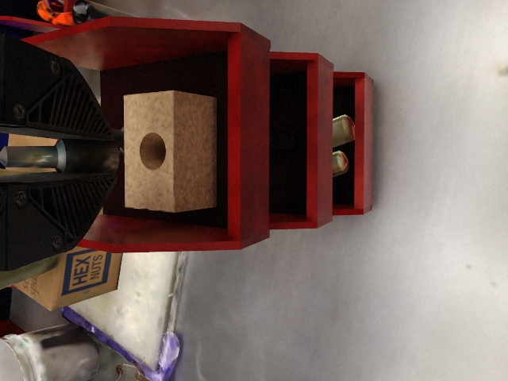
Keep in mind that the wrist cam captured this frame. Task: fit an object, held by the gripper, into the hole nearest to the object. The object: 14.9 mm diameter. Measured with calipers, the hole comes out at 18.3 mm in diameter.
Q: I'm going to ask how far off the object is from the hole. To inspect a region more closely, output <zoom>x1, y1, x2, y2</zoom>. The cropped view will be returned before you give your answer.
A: <zoom>0, 10, 300, 310</zoom>
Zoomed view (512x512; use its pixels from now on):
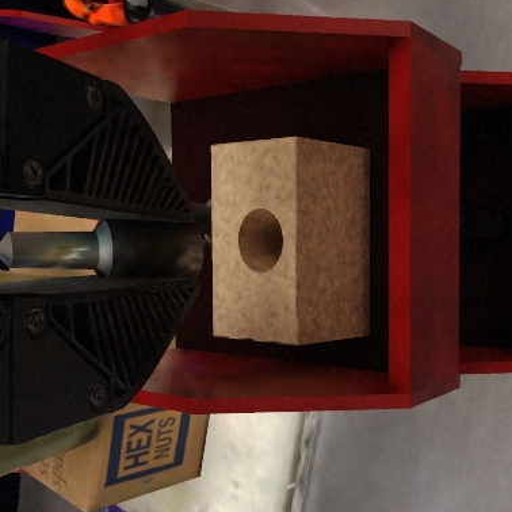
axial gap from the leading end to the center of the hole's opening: 27.4 mm
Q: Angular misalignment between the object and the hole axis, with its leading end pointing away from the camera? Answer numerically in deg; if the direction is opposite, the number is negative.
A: -16.3
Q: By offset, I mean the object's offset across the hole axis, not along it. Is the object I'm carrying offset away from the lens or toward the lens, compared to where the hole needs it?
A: It's offset toward the lens.
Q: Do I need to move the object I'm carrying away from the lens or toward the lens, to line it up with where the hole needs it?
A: I need to move it away from the lens.
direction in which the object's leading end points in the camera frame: [0.78, -0.04, 0.63]
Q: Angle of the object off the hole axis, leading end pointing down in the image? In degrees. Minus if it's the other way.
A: -0.1
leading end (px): [191, 250]
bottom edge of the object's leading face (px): [192, 280]
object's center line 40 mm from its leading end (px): [17, 250]
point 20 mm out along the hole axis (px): [203, 239]
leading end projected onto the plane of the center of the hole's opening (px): [271, 250]
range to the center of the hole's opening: 23.1 cm
